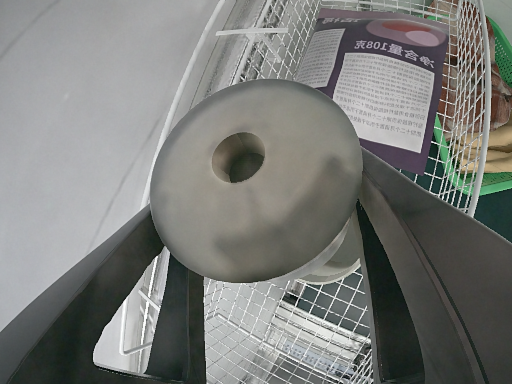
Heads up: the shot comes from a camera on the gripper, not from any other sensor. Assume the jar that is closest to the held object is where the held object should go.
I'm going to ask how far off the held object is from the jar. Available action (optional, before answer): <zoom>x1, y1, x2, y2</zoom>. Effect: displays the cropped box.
<zoom>180, 100, 440, 360</zoom>
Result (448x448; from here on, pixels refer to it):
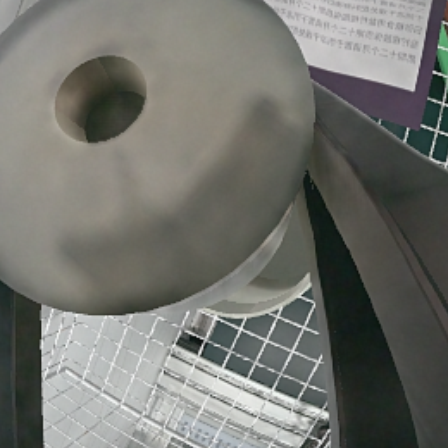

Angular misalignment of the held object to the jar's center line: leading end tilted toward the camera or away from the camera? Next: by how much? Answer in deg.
Away, 11°

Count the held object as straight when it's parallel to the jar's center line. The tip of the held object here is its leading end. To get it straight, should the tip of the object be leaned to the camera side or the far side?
Lean it 11° to the camera side.

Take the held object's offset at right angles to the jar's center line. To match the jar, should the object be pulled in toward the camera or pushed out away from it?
Pulled in

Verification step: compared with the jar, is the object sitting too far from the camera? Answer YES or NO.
YES

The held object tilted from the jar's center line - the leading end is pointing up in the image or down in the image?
Down

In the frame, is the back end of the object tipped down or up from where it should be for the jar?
up
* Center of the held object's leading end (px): (166,185)
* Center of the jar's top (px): (234,227)
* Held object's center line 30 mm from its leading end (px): (115,119)
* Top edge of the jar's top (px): (228,133)
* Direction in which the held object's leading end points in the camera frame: [0.30, 0.35, 0.89]
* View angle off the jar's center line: 14°
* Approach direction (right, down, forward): [0.47, 0.09, 0.88]

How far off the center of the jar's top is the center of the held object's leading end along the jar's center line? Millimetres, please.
Hard to tell when looking along the axis: probably 17 to 28 mm. A side view would settle it.
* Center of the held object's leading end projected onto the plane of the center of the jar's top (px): (204,188)
